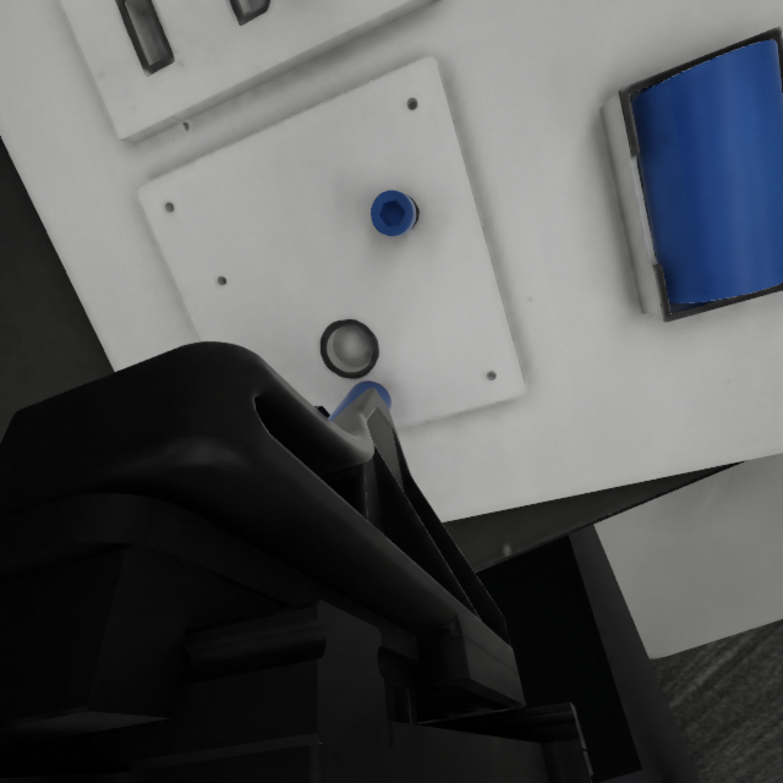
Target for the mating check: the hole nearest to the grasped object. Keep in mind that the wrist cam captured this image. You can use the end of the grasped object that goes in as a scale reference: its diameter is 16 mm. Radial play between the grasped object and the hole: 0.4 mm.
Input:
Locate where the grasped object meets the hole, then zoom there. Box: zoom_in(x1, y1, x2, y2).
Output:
zoom_in(270, 290, 480, 500)
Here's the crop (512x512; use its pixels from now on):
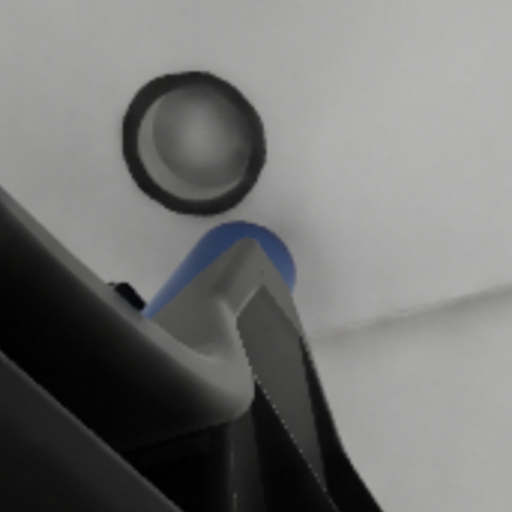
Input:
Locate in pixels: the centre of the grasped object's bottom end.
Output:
(242, 272)
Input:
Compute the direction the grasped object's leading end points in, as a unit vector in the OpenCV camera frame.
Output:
[0.15, -0.28, 0.95]
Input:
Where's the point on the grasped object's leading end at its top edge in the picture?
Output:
(242, 220)
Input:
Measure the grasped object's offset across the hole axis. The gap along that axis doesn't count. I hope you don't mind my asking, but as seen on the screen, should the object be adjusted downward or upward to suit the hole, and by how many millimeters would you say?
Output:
Upward, 18 mm
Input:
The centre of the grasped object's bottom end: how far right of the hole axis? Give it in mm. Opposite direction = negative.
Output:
8
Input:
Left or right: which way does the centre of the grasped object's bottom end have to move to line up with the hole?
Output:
left
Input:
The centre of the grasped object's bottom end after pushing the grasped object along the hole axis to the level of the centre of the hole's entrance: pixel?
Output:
(250, 261)
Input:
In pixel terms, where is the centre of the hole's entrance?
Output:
(193, 145)
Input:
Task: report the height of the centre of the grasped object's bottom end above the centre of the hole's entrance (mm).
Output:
5 mm
